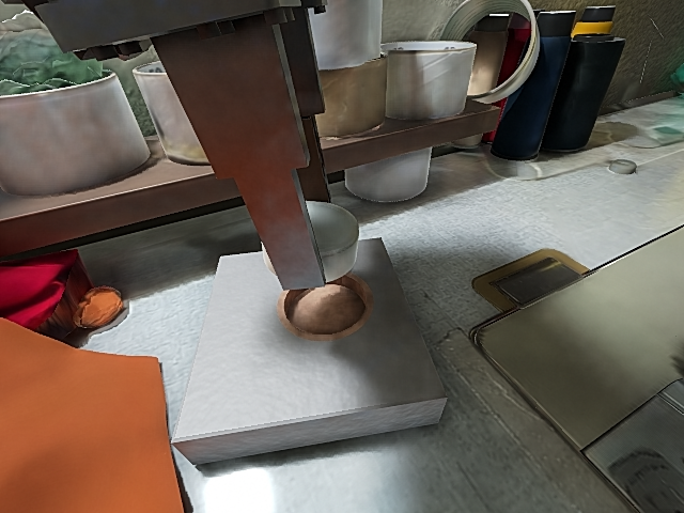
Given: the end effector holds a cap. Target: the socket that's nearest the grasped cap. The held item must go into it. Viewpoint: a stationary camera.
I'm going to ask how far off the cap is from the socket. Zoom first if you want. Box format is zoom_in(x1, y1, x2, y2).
zoom_in(250, 180, 460, 390)
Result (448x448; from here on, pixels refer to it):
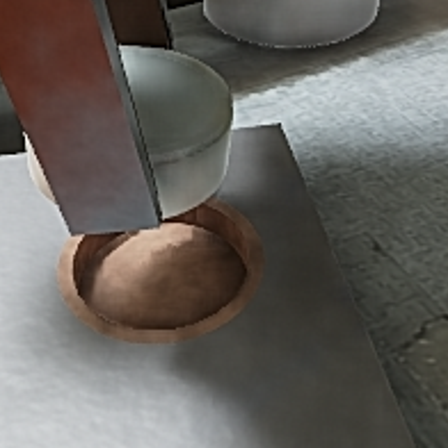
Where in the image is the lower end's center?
(129, 157)
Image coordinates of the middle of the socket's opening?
(160, 257)
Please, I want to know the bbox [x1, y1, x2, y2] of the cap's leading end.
[29, 103, 226, 226]
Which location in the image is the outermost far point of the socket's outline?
(152, 199)
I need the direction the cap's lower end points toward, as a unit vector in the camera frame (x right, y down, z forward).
[-0.06, 0.77, 0.63]
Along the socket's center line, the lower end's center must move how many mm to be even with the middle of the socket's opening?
31.8 mm
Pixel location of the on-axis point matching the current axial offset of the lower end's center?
(149, 155)
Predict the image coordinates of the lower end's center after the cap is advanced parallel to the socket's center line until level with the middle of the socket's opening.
(143, 259)
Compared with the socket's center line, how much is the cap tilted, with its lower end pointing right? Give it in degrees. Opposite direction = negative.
-6
